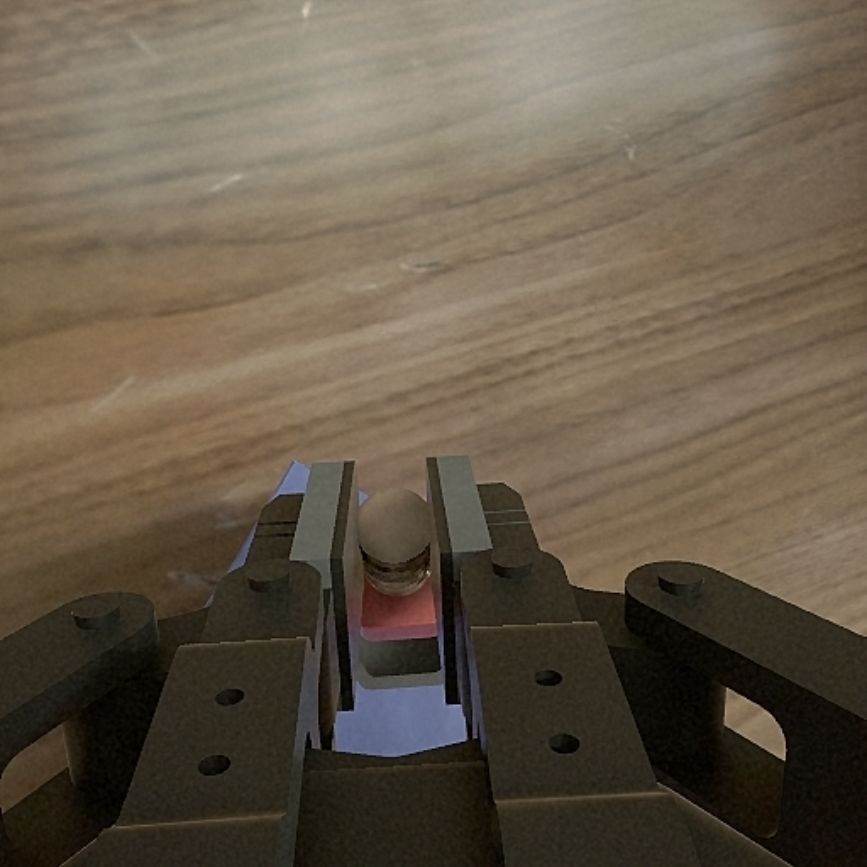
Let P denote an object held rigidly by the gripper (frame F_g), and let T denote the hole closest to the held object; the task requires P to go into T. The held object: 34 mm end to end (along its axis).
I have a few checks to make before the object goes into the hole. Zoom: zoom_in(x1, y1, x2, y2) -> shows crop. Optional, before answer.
zoom_in(250, 490, 550, 790)
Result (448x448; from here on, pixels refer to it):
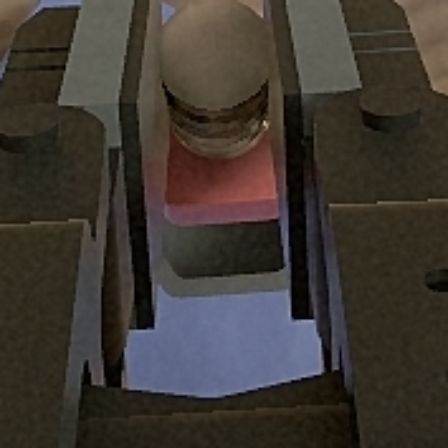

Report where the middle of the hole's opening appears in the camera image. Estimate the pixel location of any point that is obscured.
(225, 188)

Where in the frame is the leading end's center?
(221, 135)

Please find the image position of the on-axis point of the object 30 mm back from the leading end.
(215, 60)

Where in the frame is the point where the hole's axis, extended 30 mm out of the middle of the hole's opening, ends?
(217, 125)

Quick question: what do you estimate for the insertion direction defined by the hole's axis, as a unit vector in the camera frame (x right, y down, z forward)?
[0.00, 0.41, 0.91]

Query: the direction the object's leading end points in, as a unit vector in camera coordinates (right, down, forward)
[-0.01, 0.40, 0.92]

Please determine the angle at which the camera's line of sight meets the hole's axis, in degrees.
14°

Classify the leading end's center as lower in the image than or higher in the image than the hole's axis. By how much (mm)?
higher, 2 mm

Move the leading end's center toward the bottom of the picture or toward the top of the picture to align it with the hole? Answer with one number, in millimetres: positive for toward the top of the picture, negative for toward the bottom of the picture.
-2

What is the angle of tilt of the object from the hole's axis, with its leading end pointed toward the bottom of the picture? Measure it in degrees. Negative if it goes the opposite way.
-1

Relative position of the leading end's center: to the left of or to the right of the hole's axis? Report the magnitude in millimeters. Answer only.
0 mm
